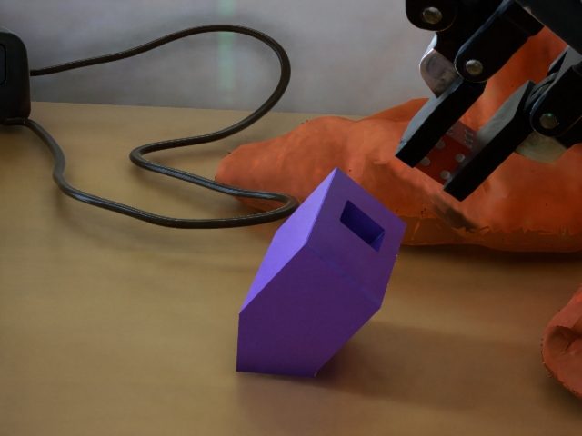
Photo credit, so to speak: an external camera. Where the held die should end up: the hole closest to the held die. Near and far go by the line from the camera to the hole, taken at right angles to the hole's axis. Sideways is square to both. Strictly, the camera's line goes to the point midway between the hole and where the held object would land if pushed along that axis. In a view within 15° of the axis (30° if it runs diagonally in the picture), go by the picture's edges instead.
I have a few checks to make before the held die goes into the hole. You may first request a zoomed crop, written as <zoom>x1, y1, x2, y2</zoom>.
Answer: <zoom>310, 100, 500, 290</zoom>
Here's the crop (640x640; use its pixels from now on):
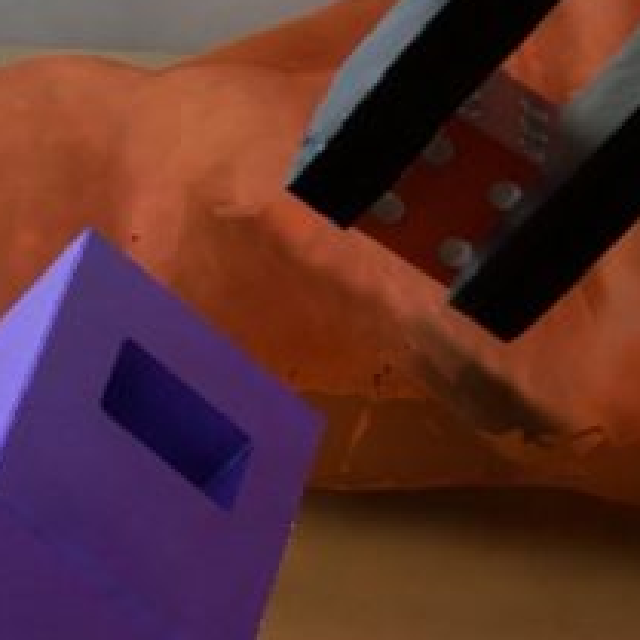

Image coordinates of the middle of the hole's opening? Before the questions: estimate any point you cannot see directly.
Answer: [177, 423]

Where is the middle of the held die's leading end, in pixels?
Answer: [403, 220]

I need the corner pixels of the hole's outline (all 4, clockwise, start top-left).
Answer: [126, 334], [255, 440], [230, 515], [97, 407]

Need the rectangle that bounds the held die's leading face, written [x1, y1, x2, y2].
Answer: [332, 137, 472, 305]

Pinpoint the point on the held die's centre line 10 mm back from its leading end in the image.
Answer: [469, 142]

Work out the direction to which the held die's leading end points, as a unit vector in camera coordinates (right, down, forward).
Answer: [-0.55, 0.68, 0.48]

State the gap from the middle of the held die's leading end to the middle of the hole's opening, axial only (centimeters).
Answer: 2.7 cm

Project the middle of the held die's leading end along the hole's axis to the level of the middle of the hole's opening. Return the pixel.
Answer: [210, 420]

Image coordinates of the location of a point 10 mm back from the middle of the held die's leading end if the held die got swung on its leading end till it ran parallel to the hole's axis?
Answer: [475, 145]

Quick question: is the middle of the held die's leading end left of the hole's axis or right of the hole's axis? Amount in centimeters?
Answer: Right, 0.2 cm

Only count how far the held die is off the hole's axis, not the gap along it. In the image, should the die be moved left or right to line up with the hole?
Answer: Left

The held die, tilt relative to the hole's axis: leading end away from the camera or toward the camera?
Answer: Away

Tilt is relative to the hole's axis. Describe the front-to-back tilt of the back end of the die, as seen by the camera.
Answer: Leaning toward the camera

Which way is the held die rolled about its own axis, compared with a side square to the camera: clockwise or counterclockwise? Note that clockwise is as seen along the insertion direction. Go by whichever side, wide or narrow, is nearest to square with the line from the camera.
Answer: Counterclockwise

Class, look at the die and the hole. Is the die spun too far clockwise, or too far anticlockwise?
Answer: anticlockwise

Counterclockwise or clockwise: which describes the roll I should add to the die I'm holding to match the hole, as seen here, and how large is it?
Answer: Clockwise, 7°.

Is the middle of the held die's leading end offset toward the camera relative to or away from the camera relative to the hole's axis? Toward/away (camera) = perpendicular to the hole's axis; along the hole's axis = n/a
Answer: Away

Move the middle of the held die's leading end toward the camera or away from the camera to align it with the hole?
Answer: Toward

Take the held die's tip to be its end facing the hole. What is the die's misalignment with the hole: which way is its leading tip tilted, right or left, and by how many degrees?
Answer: Right, 3 degrees

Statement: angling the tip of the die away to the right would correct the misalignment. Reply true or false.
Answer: false
